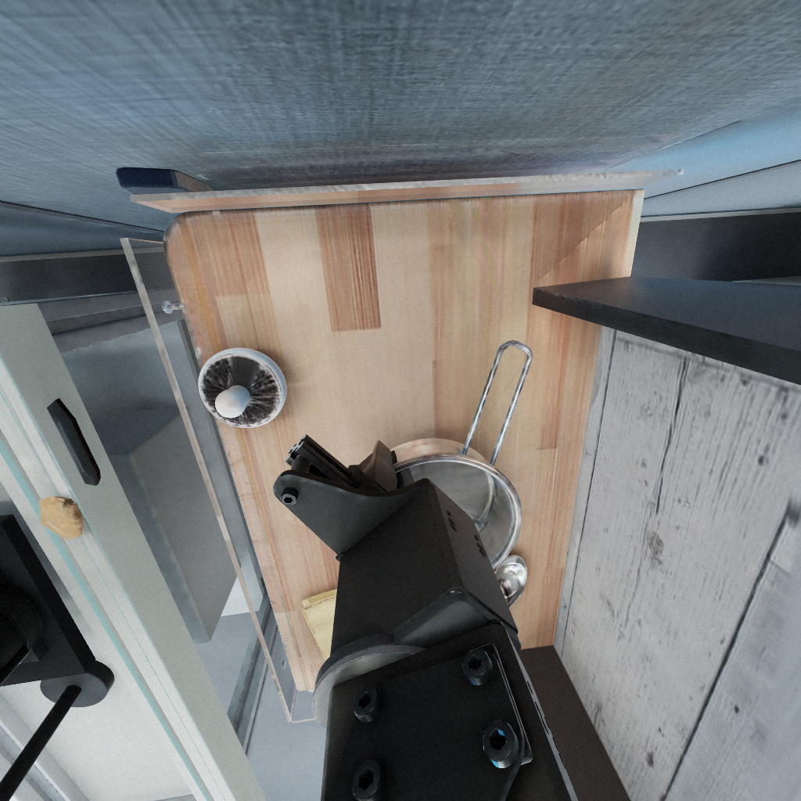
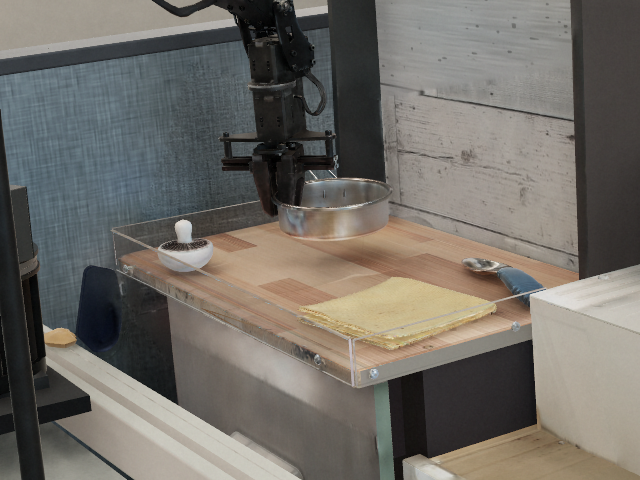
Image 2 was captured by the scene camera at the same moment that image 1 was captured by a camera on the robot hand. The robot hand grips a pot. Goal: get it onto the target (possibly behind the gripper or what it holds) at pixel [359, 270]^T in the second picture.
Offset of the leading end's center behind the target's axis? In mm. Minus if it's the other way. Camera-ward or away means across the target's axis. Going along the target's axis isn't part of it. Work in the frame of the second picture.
22.2
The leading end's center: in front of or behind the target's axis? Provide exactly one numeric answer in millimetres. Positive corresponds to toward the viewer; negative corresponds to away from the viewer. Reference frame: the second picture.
-22.2
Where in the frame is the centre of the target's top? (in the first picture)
(426, 502)
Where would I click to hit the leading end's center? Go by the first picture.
(426, 498)
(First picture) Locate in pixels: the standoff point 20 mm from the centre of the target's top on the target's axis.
(431, 520)
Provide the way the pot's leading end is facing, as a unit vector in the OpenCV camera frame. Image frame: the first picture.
[-0.10, -0.38, 0.92]
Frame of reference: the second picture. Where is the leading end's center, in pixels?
(334, 227)
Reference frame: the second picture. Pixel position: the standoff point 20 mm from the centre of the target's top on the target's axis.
(358, 246)
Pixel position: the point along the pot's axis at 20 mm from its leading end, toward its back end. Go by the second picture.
(332, 203)
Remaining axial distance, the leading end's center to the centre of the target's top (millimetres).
31.8 mm
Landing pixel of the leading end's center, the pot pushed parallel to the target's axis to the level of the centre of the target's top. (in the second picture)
(337, 264)
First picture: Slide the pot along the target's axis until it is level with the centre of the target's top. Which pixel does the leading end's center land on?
(418, 470)
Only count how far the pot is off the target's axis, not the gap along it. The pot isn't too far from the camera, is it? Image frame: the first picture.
No, it isn't.
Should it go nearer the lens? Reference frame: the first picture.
No
